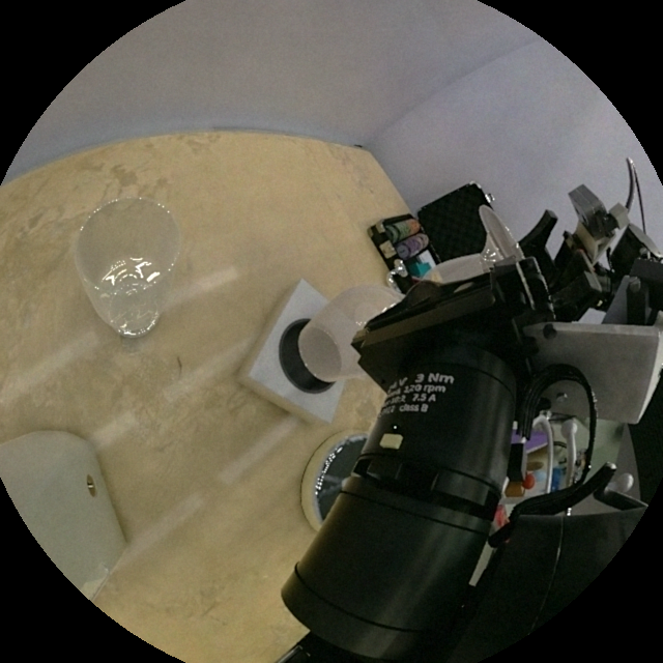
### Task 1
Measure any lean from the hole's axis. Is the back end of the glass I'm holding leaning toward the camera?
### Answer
No.
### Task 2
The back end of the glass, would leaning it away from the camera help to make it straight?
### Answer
No
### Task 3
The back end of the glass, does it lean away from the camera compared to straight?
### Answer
Yes
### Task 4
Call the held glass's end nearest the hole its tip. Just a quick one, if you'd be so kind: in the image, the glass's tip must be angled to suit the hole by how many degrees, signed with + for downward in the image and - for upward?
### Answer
-9°
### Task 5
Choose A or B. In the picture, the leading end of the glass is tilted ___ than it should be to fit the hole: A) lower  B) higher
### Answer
A
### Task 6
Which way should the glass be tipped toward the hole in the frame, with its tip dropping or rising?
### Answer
rising
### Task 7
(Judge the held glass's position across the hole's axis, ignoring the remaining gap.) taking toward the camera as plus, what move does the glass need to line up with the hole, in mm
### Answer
+4.7 mm
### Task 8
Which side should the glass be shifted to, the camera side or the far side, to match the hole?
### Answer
The camera side, 4.7 mm.
